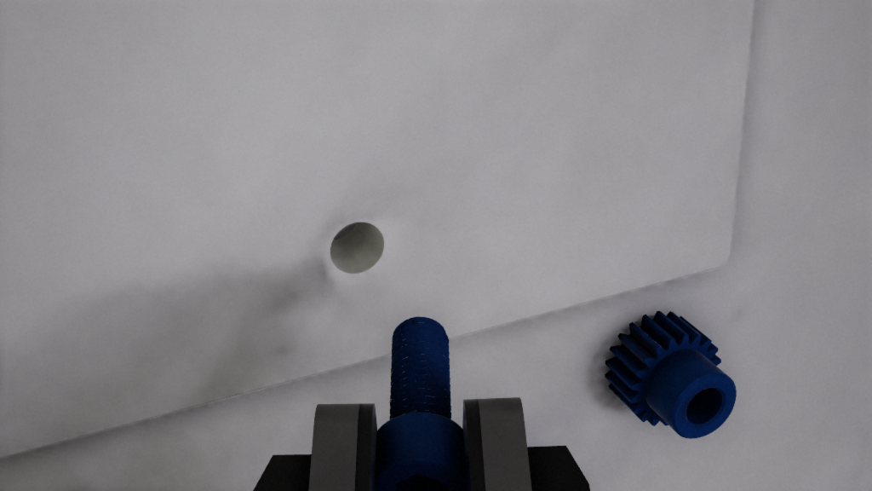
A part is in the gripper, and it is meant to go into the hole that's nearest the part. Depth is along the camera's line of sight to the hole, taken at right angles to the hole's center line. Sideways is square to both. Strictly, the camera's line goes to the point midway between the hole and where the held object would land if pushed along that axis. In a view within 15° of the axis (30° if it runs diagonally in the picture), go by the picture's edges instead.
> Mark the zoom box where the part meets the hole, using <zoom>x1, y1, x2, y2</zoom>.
<zoom>240, 51, 680, 491</zoom>
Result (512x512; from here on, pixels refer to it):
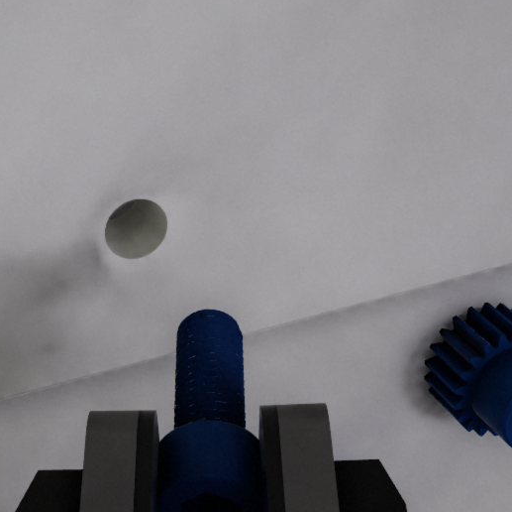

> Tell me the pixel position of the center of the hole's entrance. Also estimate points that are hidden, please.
x=136, y=229

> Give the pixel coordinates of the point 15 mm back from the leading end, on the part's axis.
x=209, y=425

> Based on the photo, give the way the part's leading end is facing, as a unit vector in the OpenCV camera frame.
[-0.01, -0.60, 0.80]

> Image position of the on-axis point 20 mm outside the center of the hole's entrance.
x=186, y=295

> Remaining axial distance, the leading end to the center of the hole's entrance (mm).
27.2 mm

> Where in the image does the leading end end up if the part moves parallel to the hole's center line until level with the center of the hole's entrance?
x=138, y=239

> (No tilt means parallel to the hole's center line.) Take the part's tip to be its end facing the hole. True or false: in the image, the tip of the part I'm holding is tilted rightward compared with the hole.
True

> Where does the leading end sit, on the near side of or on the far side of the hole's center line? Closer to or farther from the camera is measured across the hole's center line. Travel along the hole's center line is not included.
Far side

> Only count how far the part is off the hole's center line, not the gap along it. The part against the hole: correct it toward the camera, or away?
toward the camera
